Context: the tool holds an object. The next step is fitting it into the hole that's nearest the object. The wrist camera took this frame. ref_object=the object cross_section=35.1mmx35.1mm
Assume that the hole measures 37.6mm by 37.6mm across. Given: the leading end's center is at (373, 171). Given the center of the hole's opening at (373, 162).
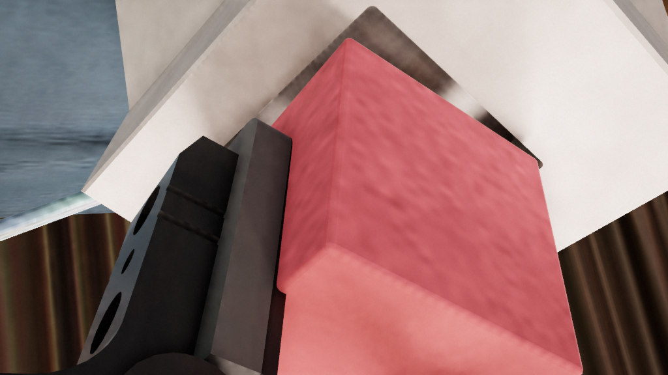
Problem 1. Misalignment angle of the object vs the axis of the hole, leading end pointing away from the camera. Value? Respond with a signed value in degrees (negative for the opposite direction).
-6
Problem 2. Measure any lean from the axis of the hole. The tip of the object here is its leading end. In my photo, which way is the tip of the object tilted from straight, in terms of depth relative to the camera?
Toward the camera
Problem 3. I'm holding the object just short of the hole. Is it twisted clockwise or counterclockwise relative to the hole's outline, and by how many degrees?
Counterclockwise, 7 degrees.
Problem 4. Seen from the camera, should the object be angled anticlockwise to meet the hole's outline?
No
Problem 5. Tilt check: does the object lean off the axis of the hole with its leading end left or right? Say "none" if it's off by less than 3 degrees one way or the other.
none
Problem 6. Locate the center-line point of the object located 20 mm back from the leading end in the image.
(368, 275)
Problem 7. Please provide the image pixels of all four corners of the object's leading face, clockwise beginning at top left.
(348, 33), (538, 159), (390, 268), (220, 182)
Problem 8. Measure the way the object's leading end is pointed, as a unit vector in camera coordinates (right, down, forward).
[0.07, -0.71, 0.70]
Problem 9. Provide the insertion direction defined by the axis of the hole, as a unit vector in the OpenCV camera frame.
[0.09, -0.64, 0.76]
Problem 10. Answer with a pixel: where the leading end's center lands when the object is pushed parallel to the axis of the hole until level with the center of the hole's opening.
(373, 160)
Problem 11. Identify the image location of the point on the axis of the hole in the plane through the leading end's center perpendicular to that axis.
(372, 172)
